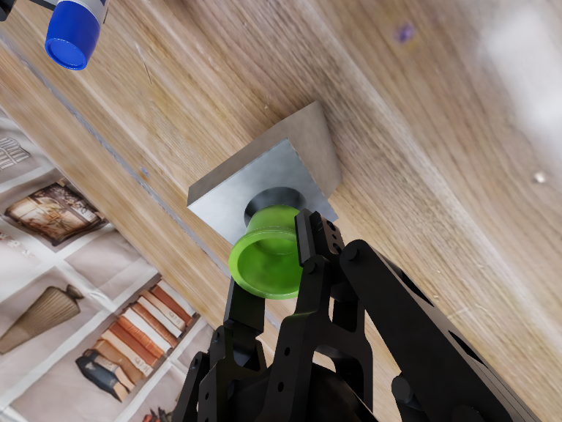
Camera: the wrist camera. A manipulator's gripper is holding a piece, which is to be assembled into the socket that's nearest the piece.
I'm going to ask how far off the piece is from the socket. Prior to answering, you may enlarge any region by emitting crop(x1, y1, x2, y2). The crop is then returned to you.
crop(200, 150, 320, 270)
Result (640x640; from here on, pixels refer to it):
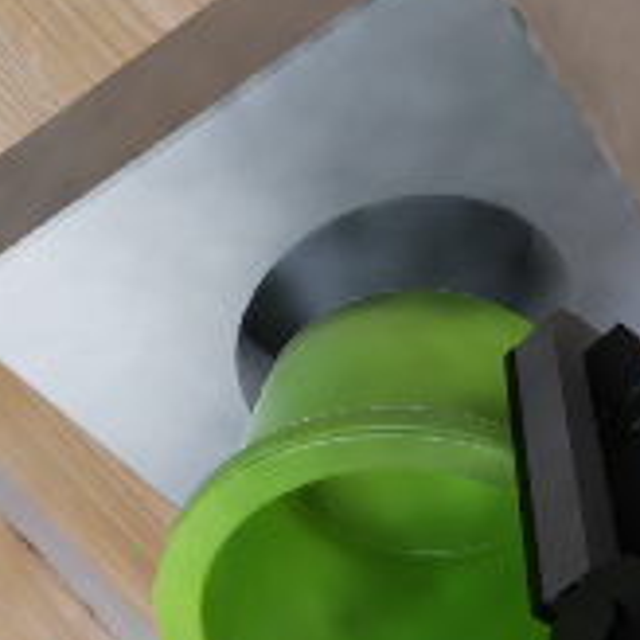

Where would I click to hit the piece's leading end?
(423, 426)

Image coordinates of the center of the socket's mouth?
(410, 345)

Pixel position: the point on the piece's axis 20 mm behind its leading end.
(414, 535)

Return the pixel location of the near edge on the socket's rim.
(363, 206)

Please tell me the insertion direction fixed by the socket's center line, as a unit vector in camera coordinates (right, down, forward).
[-0.23, -0.58, 0.78]

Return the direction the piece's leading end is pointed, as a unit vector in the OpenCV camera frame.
[0.05, -0.54, 0.84]

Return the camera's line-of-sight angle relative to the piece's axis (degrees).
37

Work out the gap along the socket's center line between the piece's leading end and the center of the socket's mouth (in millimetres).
8.9

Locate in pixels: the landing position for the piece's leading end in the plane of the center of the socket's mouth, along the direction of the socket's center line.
(408, 381)

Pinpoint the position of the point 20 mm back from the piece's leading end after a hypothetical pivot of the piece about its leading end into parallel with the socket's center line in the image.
(463, 541)

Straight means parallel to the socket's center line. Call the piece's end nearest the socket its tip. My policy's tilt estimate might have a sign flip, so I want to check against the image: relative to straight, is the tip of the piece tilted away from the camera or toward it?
The tip is tilted away from the camera.

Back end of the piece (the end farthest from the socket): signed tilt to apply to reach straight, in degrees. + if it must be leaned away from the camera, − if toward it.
8°

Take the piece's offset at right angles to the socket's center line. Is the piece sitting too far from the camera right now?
Yes

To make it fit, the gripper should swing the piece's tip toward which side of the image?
Left

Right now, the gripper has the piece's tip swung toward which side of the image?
Right
